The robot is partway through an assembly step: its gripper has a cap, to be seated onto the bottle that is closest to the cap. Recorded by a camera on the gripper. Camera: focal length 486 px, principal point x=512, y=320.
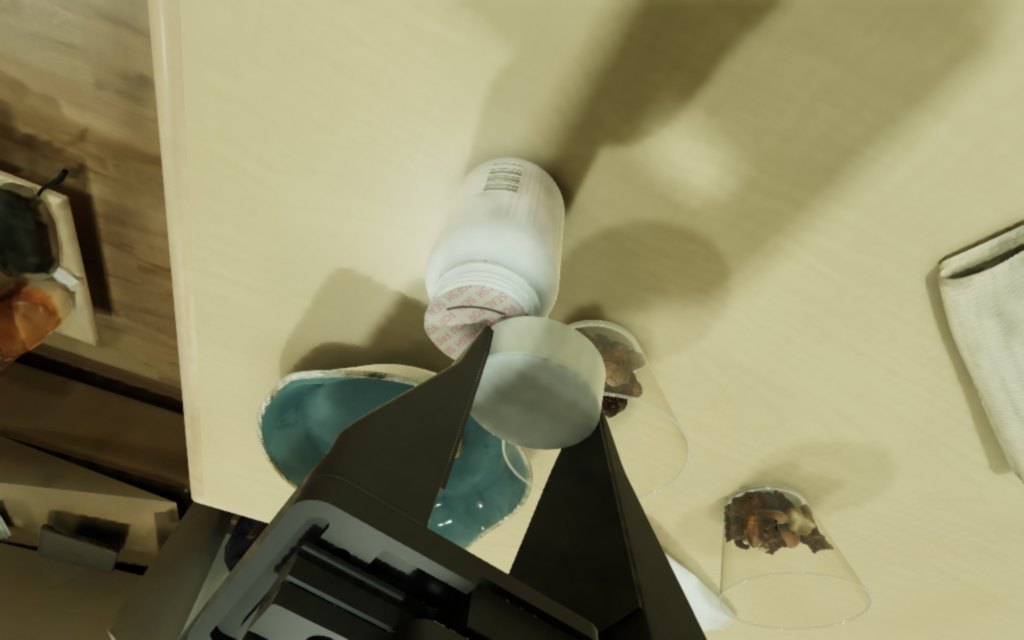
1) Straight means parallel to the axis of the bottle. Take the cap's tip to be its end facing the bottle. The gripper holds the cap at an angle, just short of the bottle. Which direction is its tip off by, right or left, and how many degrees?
Right, 7 degrees

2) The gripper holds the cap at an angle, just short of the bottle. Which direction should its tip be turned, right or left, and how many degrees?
Left, 7 degrees

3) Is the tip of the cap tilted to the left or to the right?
The tip is tilted to the right.

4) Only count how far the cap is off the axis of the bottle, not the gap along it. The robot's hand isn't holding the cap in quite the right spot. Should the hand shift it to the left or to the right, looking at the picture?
It should shift it to the left.

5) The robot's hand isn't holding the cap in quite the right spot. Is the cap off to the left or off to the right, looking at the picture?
It's off to the right.

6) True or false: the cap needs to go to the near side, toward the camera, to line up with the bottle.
True

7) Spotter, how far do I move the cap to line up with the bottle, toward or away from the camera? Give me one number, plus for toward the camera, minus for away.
+6.5 mm

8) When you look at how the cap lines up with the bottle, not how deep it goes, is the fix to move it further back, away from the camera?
No
